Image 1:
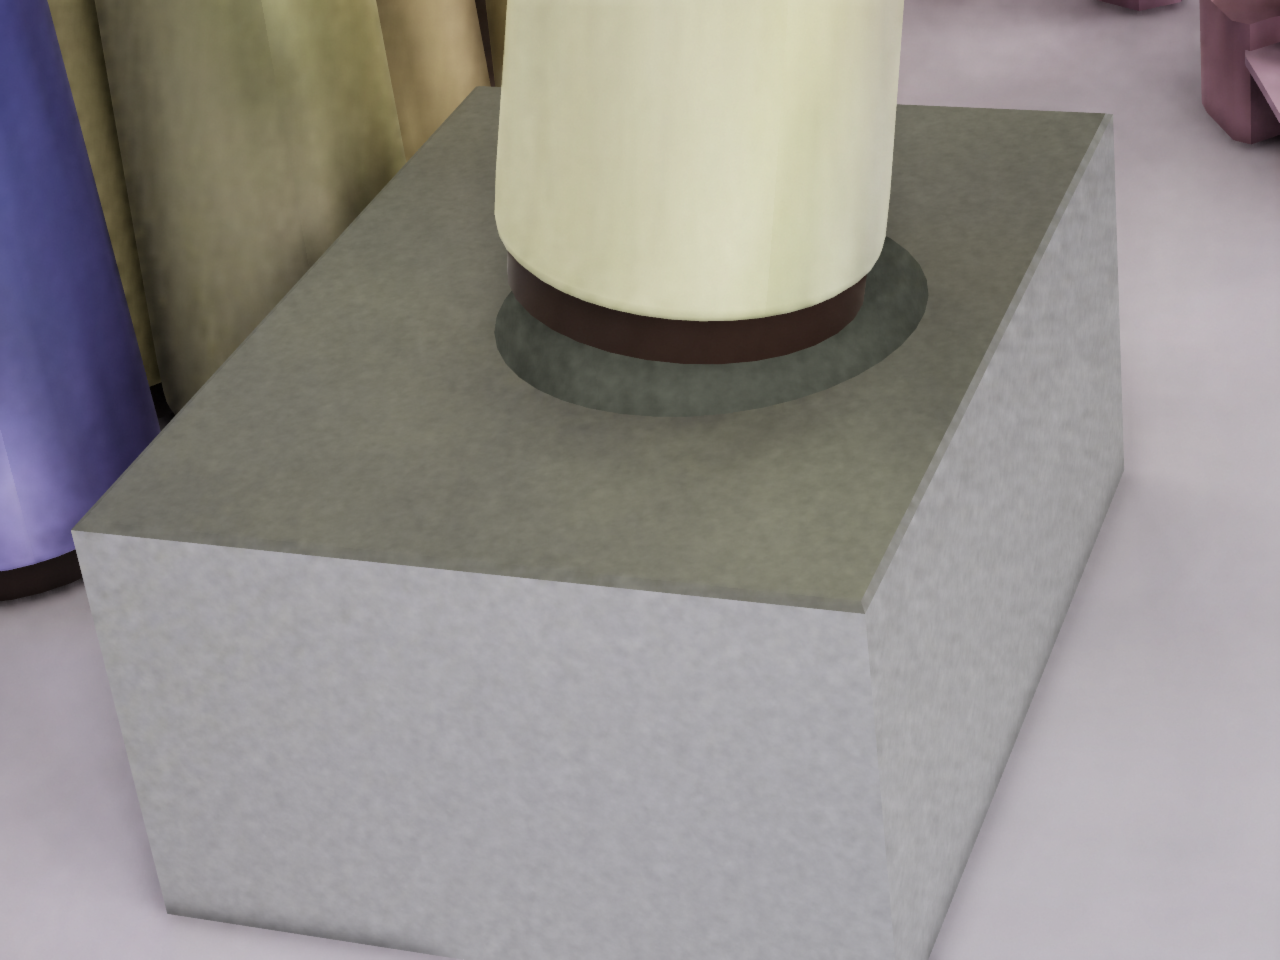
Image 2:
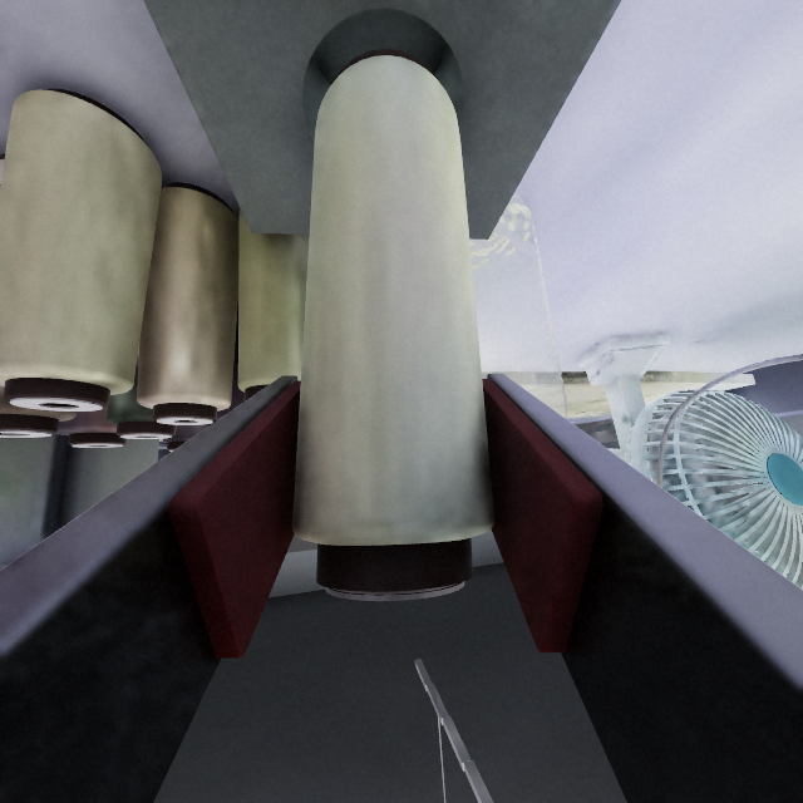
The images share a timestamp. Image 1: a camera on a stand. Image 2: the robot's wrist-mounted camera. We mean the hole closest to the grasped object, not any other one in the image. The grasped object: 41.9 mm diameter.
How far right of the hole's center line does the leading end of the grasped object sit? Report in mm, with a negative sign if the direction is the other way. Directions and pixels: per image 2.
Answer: 0.5
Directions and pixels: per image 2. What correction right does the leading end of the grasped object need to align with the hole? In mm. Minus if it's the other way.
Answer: -0.5
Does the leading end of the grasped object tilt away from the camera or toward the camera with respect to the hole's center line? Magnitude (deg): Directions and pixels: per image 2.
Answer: 9 degrees away
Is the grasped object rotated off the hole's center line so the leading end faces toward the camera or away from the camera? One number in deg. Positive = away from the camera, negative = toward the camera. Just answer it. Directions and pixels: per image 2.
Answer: 9
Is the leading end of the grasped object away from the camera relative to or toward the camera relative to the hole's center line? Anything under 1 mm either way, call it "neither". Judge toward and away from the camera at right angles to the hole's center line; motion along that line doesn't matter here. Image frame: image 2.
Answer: Away
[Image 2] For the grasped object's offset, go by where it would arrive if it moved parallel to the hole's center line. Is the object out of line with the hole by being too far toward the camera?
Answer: No
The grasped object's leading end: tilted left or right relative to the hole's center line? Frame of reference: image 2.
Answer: Right
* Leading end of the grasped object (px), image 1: [686, 277]
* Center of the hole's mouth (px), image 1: [710, 306]
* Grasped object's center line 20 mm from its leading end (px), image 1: [697, 107]
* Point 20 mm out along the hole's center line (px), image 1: [691, 139]
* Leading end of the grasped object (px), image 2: [387, 137]
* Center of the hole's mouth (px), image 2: [384, 119]
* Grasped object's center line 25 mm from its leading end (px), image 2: [389, 195]
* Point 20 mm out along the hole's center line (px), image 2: [388, 175]
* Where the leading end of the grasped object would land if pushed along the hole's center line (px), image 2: [387, 126]
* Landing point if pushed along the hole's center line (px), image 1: [689, 308]
